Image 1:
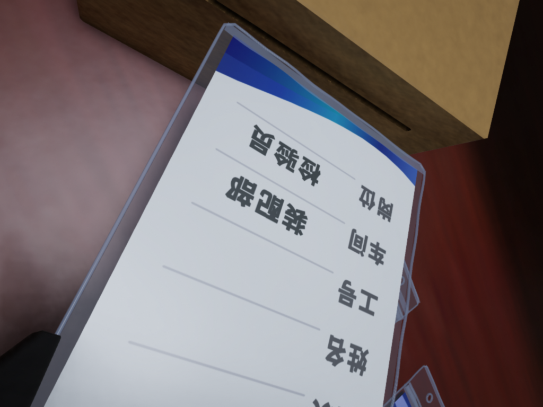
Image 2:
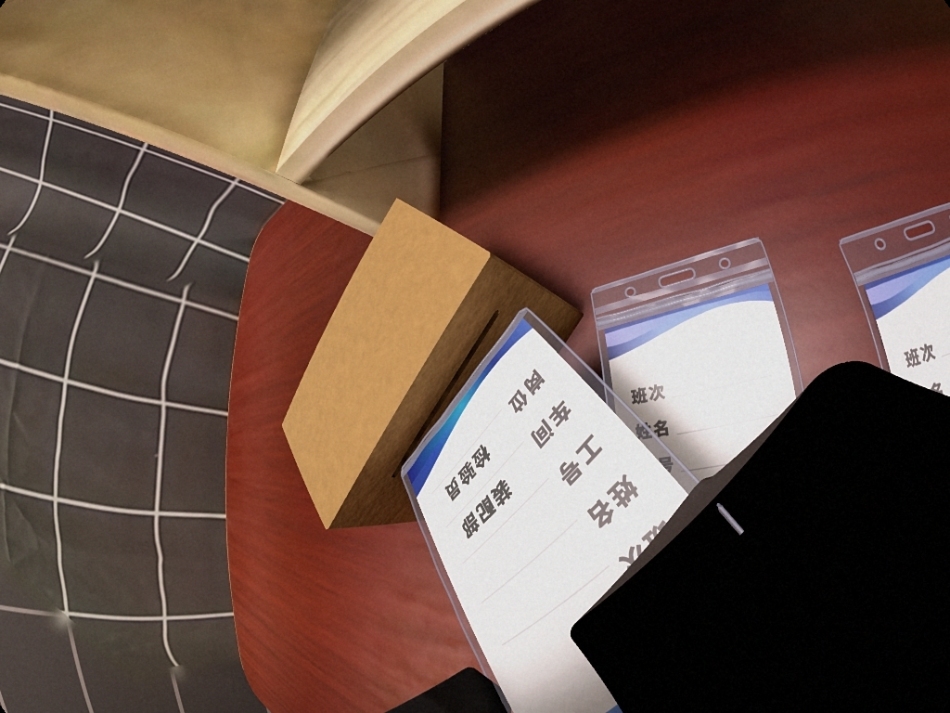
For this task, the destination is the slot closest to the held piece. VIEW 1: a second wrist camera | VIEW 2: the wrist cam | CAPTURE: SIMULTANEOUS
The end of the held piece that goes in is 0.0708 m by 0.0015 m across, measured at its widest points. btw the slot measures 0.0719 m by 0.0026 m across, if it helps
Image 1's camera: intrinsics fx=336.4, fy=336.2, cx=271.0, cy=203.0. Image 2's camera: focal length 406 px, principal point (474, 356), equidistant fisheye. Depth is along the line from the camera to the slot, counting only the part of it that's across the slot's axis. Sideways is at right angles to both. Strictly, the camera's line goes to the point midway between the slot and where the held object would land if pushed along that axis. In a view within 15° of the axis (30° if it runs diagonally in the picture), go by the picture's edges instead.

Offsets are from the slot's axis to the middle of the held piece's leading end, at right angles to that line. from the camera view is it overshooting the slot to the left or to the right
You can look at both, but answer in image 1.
to the right
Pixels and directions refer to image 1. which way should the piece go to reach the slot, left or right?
left
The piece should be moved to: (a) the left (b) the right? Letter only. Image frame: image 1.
a
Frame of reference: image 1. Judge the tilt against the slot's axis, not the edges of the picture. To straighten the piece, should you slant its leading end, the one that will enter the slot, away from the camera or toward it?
toward
